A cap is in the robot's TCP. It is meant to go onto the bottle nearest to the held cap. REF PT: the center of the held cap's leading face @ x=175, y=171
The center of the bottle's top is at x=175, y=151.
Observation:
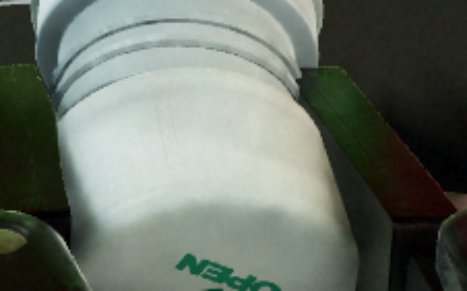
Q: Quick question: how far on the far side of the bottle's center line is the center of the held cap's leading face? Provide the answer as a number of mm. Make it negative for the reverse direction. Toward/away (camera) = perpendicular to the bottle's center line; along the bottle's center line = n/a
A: -2.0
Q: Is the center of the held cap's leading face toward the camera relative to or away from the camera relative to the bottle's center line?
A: toward
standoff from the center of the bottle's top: 4.1 mm
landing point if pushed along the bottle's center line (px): x=175, y=139
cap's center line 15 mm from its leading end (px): x=200, y=287
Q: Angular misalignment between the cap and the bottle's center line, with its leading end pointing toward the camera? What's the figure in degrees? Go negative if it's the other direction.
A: -7
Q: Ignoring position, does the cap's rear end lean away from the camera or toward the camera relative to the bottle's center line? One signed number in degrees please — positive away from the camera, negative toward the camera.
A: -7
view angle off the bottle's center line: 52 degrees
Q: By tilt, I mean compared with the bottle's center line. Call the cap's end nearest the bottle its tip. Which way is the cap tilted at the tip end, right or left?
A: Left
